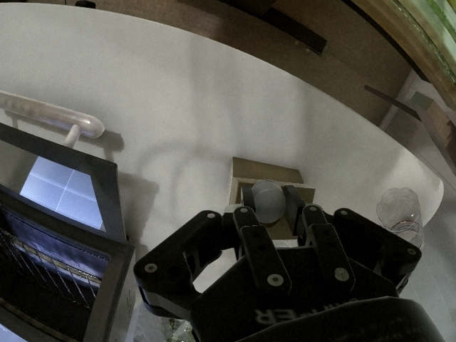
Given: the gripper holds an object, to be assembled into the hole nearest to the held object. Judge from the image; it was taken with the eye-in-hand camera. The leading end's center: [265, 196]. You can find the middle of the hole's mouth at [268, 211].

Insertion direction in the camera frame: [-0.20, -0.16, 0.97]
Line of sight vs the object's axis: 27 degrees
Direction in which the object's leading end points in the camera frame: [0.02, -0.32, 0.95]
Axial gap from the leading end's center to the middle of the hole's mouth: 8.6 mm
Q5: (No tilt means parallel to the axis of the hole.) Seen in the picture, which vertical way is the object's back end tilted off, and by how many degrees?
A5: Down, 9°
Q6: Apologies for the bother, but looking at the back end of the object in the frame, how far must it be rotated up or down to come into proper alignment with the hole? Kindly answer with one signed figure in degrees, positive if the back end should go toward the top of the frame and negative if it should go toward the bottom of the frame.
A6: +9°
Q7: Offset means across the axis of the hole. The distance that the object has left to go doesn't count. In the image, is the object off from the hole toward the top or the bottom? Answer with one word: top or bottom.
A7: top
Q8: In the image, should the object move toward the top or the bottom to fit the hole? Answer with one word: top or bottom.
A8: bottom
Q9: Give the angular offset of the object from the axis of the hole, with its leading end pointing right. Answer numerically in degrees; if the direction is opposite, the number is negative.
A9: +13
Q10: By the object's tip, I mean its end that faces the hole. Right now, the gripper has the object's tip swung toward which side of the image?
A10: Right
